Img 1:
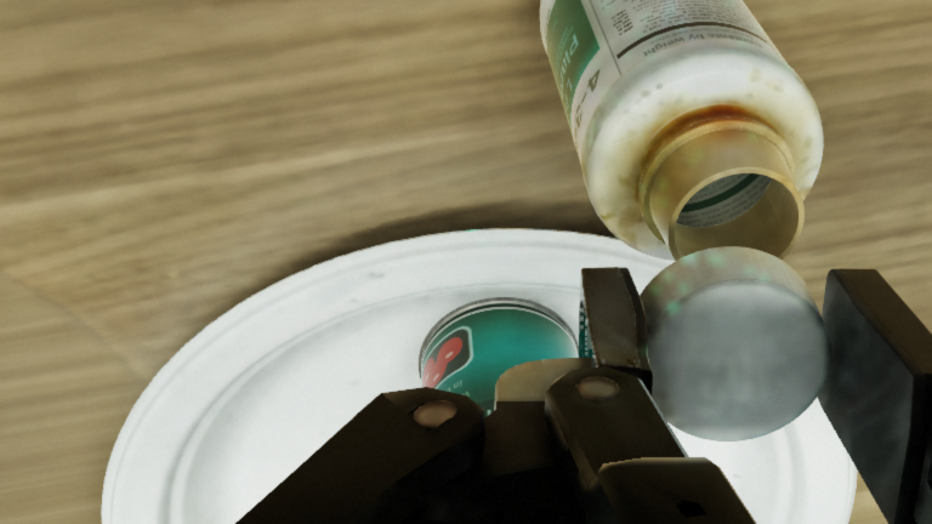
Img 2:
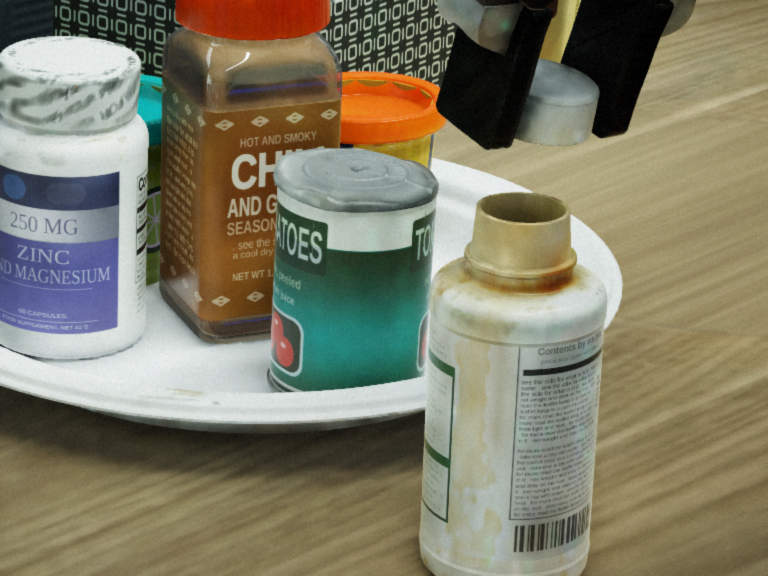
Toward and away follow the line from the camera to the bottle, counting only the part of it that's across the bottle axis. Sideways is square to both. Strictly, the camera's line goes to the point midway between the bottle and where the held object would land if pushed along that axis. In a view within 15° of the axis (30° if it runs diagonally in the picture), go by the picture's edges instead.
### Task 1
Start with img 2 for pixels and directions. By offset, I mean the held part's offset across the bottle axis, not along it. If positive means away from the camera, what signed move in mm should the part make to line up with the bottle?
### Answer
-9 mm

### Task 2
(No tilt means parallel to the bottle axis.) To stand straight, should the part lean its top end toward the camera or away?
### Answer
away

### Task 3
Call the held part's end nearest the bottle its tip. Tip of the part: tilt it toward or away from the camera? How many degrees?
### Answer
Toward, 4°

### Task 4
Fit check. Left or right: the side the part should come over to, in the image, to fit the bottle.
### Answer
Left

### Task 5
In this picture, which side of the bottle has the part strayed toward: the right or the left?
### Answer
It has strayed toward the right.

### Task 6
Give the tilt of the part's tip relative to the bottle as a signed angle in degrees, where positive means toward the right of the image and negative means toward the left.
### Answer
-10°

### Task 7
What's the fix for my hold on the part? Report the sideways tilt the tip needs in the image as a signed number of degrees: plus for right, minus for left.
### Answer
10°

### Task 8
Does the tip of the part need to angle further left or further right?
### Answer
Further right
